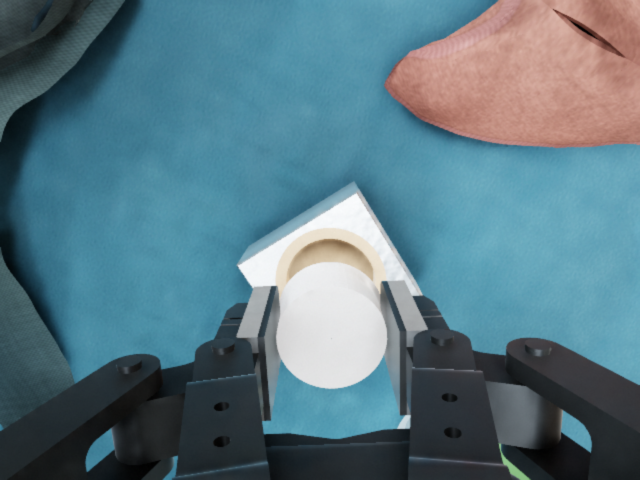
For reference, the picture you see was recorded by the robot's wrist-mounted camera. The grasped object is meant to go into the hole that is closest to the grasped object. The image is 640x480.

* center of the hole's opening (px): (330, 282)
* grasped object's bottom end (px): (331, 313)
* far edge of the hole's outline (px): (329, 325)
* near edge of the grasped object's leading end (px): (332, 261)
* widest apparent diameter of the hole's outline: 90 px
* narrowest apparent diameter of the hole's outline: 85 px
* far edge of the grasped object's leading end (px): (330, 362)
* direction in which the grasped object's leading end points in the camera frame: [0.01, -0.24, 0.97]
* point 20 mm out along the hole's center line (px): (330, 301)
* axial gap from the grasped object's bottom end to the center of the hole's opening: 36 mm
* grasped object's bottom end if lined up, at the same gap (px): (329, 319)
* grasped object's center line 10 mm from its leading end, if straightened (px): (330, 326)
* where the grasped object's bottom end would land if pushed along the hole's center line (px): (331, 277)

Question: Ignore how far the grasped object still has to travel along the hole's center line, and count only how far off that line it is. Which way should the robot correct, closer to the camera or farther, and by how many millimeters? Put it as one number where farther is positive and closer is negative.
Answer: +2 mm

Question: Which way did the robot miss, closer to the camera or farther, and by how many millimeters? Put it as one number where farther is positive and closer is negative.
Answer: -2 mm
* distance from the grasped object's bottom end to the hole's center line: 2 mm
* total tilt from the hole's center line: 1°
